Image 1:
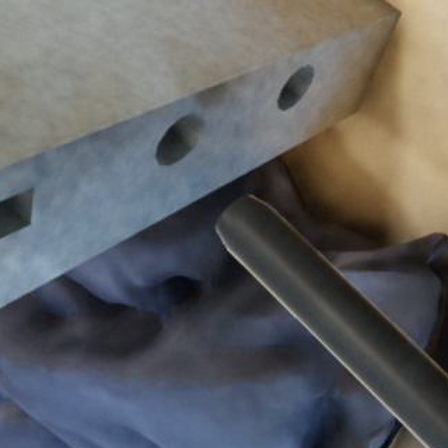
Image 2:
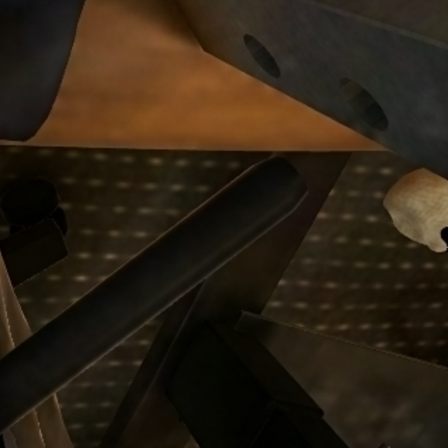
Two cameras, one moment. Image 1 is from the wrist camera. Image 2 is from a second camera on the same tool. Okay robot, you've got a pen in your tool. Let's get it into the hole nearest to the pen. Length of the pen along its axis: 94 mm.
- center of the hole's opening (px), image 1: (180, 139)
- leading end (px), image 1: (234, 213)
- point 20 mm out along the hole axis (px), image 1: (256, 203)
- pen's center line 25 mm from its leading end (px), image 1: (330, 307)
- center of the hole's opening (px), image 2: (363, 104)
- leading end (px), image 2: (290, 174)
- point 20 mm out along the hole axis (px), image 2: (274, 172)
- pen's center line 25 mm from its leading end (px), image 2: (180, 258)
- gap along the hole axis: 19 mm
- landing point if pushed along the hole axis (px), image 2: (377, 108)
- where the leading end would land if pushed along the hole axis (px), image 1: (161, 151)
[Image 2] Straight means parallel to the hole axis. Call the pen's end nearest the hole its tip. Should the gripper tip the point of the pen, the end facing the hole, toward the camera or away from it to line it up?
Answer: Toward the camera
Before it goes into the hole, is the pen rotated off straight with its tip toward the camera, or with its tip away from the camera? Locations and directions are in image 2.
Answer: It's rotated with its tip away from the camera.
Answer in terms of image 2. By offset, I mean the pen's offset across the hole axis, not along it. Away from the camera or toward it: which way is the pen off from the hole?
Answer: toward
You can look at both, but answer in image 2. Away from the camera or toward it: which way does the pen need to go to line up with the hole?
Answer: away
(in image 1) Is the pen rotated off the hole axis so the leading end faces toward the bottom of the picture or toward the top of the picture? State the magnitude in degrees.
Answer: 4 degrees up
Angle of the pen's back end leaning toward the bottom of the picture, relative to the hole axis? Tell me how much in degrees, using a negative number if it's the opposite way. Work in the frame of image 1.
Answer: 4
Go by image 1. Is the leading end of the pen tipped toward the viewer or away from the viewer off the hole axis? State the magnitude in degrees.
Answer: 0 degrees
